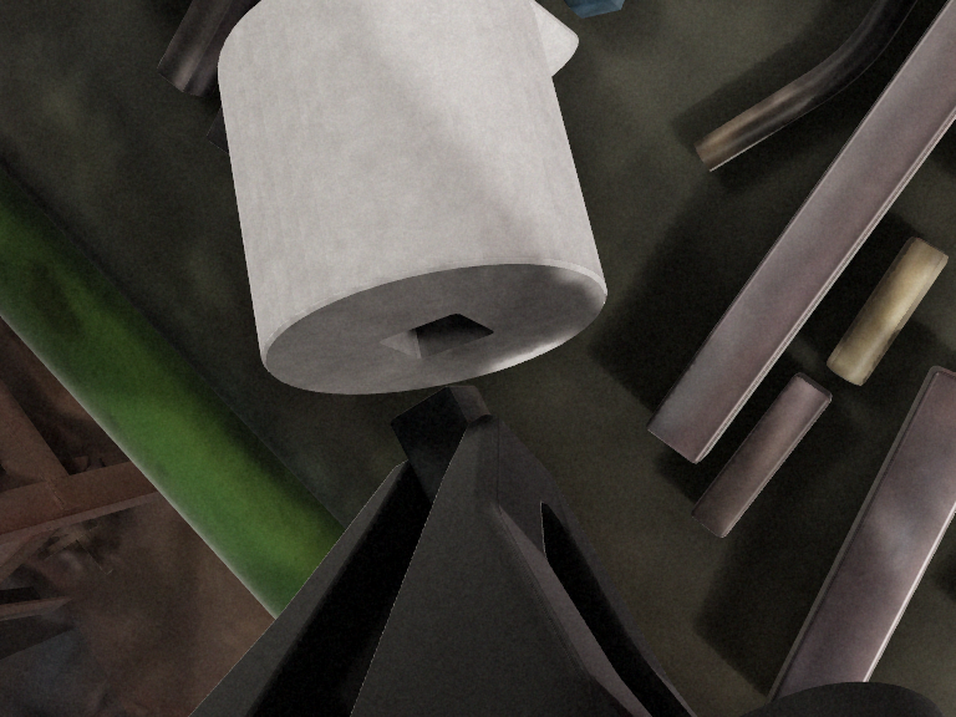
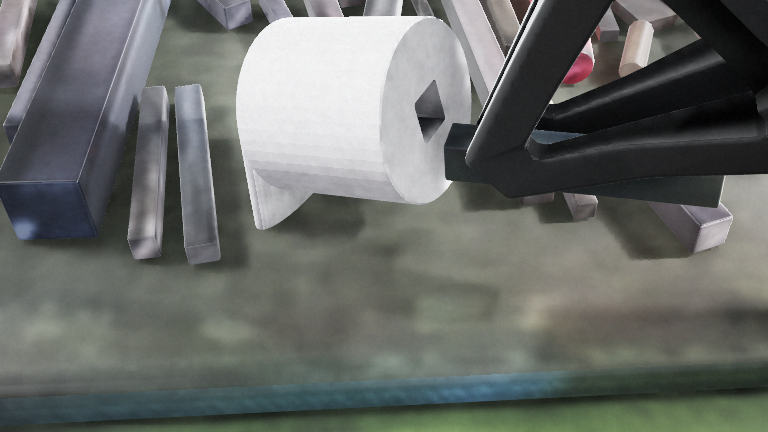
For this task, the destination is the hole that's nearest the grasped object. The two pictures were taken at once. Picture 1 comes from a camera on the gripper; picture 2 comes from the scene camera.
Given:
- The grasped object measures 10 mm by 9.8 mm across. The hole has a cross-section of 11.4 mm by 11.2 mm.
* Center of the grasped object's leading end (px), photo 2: x=448, y=151
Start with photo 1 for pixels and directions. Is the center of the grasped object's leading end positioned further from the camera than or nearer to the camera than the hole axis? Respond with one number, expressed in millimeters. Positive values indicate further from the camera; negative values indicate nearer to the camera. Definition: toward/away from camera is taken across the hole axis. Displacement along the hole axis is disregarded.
8
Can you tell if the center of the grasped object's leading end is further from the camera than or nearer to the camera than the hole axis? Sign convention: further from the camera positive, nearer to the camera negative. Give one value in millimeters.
8
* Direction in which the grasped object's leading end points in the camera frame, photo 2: [-0.96, -0.11, 0.26]
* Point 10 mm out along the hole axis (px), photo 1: x=453, y=413
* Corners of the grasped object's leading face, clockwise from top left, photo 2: x=451, y=120, x=453, y=156, x=444, y=181, x=442, y=146
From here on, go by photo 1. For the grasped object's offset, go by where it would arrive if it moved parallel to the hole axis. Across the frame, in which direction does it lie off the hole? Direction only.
left
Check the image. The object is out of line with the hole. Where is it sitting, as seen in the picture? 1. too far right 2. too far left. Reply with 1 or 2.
2
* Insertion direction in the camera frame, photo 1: [-0.20, -0.93, 0.30]
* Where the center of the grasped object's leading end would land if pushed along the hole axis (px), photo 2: x=426, y=149
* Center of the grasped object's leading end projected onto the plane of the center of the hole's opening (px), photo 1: x=424, y=360
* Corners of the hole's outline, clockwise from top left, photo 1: x=376, y=341, x=457, y=312, x=496, y=332, x=420, y=359
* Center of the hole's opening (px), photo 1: x=437, y=337
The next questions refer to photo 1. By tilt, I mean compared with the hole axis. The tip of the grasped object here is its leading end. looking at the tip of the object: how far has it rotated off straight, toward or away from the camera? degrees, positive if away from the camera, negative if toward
-5°
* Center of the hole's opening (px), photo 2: x=430, y=111
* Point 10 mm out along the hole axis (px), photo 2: x=468, y=113
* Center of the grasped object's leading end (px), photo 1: x=432, y=401
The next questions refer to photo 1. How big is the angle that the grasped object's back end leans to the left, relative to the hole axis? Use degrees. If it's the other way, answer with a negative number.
-16
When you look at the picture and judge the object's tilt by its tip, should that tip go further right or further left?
The tip should go further right.
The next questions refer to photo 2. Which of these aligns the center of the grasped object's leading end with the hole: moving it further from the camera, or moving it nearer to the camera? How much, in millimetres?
1 mm further
